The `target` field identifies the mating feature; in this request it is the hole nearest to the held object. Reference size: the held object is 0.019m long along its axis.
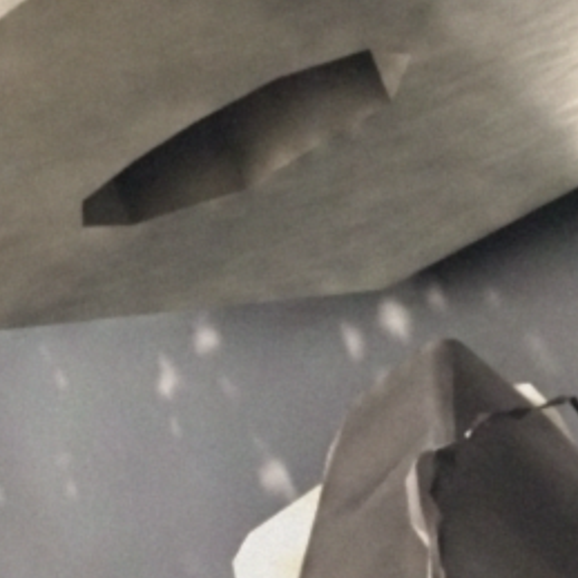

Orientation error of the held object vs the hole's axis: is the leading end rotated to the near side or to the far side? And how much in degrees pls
Far side, 9°
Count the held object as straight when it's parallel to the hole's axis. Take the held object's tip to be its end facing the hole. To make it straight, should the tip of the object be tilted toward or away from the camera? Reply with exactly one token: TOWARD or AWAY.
TOWARD
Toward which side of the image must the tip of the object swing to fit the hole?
Right
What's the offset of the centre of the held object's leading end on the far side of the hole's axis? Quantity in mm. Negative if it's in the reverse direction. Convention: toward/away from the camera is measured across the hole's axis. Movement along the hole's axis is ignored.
0
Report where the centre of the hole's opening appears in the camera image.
[245, 144]
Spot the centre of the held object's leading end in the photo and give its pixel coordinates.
[372, 462]
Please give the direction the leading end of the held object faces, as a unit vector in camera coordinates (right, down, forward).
[-0.44, -0.85, 0.28]
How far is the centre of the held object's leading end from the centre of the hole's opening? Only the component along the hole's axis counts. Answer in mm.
16 mm
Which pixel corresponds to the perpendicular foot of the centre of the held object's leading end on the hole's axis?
[373, 462]
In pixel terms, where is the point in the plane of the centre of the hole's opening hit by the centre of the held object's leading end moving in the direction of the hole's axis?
[244, 145]
